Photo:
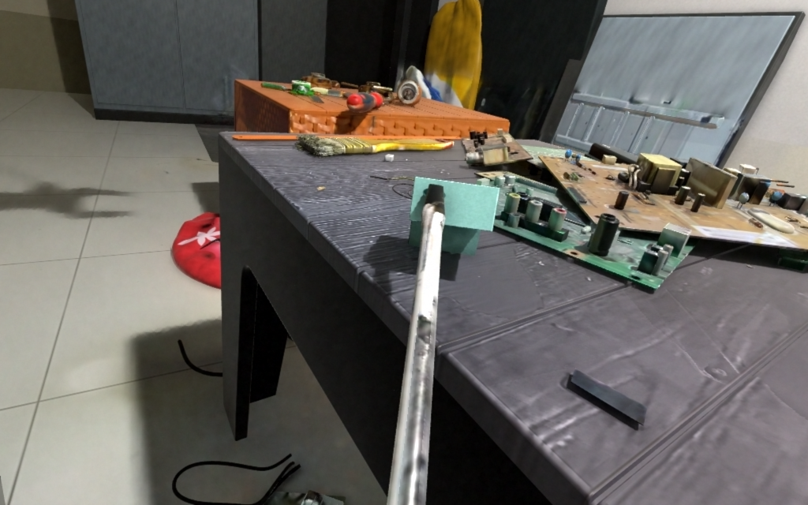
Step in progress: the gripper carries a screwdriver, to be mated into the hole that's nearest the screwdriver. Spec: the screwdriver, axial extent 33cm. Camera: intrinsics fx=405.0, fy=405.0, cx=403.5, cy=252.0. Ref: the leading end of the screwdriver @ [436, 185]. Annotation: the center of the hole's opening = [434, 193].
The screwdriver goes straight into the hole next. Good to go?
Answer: No. Swing the screwdriver's rear end 3 degrees right and 28 degrees toward the top of the picture, pivoting on its leading end. Shift the screwdriver 0.0009 m left and 0.0035 m toward the bottom of the picture. Then guide it straight in.
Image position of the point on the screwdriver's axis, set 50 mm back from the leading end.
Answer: [429, 259]
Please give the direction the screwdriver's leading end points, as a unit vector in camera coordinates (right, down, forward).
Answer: [0.11, -0.61, 0.79]
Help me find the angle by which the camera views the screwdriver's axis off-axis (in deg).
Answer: 28 degrees
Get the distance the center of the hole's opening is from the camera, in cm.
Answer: 17.3 cm
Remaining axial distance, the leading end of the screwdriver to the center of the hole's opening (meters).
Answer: Hard to tell when looking along the axis: probably 0.0000 to 0.0120 m. A look from the side would settle it.
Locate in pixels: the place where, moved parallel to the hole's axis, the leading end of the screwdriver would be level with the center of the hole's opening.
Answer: [436, 185]
